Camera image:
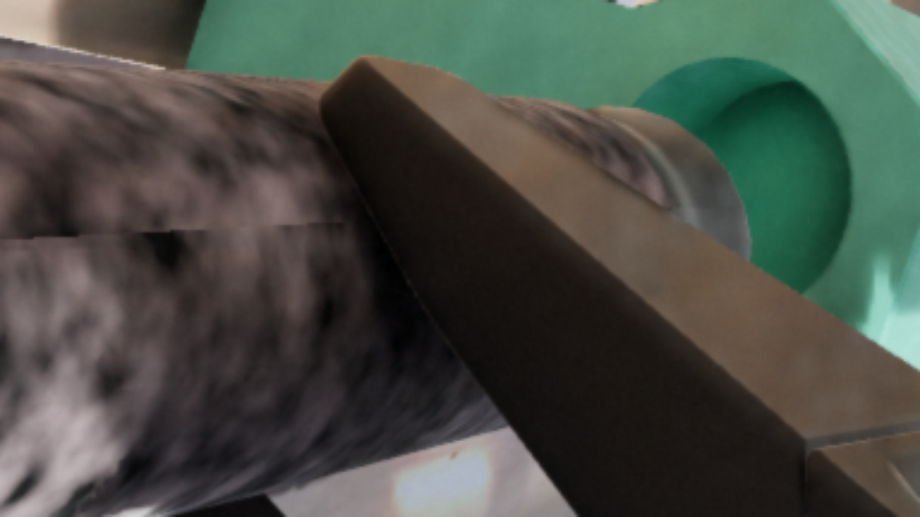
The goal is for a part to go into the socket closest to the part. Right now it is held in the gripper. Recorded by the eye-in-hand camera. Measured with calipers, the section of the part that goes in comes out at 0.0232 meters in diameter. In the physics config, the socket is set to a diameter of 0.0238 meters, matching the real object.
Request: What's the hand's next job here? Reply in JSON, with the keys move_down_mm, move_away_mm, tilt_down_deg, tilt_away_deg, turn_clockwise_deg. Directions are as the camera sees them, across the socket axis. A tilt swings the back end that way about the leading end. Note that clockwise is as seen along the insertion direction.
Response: {"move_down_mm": -6.1, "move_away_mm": 0.9, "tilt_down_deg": -4, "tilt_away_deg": 2, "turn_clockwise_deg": 0}
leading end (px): x=622, y=247
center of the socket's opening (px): x=723, y=188
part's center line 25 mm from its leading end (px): x=476, y=258
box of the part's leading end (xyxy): [495, 107, 756, 388]
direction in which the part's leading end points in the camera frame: [0.46, 0.00, 0.89]
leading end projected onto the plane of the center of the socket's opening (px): x=722, y=257
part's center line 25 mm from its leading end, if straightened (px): x=469, y=231
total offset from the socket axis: 6 mm
